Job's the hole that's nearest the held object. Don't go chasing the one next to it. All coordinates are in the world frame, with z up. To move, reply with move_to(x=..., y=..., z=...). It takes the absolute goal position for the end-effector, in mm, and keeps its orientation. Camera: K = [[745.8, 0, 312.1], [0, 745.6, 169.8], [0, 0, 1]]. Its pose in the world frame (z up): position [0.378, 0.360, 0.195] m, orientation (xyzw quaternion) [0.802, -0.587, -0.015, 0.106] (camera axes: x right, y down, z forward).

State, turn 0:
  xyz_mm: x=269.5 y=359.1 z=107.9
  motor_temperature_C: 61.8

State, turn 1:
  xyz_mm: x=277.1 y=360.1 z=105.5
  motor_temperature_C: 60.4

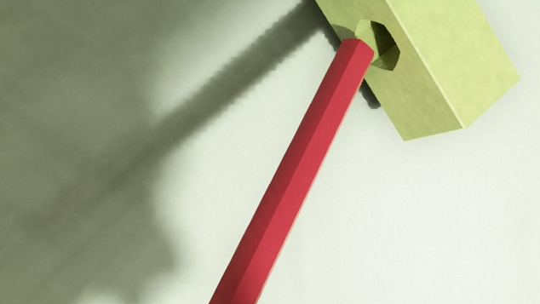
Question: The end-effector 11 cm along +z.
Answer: move_to(x=277.1, y=360.1, z=215.5)
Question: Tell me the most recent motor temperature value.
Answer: 60.4 C
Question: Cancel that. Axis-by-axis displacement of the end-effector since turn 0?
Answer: x=7.6 y=1.0 z=-2.4
